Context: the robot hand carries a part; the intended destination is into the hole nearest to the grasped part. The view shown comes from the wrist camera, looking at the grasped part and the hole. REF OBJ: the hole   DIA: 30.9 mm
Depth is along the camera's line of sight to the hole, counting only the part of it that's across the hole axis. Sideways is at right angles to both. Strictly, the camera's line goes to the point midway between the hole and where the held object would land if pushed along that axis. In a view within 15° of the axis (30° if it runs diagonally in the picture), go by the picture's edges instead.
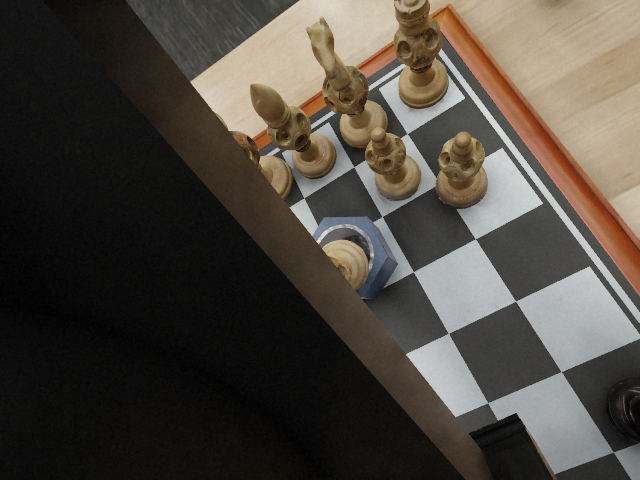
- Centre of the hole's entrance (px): [342, 255]
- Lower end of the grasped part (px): [342, 266]
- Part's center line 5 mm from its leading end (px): [340, 268]
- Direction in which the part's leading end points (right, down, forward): [0.23, -0.07, 0.97]
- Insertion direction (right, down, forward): [0.34, 0.18, 0.92]
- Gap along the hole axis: 5.1 mm
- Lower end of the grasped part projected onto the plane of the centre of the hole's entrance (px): [345, 267]
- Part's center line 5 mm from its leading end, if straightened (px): [339, 265]
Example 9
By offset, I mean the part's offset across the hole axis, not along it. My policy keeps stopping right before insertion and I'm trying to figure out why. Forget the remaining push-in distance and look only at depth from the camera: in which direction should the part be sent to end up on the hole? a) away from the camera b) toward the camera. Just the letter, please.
a
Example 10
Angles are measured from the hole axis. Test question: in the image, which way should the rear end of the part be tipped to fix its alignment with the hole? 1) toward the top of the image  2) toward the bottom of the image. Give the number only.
1
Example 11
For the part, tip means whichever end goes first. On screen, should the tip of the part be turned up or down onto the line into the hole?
down
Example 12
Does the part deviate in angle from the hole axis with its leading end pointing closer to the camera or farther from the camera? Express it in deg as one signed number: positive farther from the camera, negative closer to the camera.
12
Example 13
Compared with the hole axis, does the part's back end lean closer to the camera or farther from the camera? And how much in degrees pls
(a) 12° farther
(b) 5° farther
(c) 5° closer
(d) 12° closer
d
